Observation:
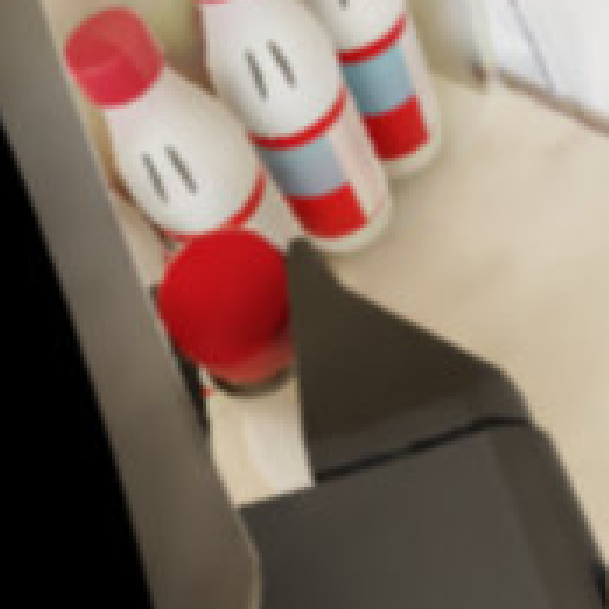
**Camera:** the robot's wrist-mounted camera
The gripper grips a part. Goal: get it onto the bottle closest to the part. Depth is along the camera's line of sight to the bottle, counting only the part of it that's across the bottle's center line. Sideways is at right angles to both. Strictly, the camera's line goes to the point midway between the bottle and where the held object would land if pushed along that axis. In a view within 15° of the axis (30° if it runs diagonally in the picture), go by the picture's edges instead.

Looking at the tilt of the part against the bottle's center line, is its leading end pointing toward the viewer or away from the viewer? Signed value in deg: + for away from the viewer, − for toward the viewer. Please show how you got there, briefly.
Leading end at [246, 314]
10 mm back along its center line: [229, 298]
If it were straight, that would be at [225, 290]
The difference has a component of 8.7 px toward the viewer
At about 4.81 px/mm, that's 8.7 / 4.81 = 1.8 mm
Its back end leans asin(1.8 / 10) = 10° that way, so its leading end points away from the viewer
So: 10
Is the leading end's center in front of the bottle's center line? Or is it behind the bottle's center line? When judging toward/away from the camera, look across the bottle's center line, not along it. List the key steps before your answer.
Leading end at [246, 314], bottle at [255, 343]
Gap along the axis ≈ 2.8 mm
Pushed straight on, it lands at [251, 320]
Its miss has a component of 19.5 px away from the viewer
Scale that way ≈ 4.65 px/mm
Offset = 19.5 / 4.65 = 4.2 mm
So: Behind
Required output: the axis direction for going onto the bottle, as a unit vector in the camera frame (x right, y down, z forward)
[0.35, 0.60, 0.72]
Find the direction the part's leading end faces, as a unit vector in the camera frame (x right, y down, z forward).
[0.28, 0.47, 0.84]
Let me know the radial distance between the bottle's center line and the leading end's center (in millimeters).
4.7 mm
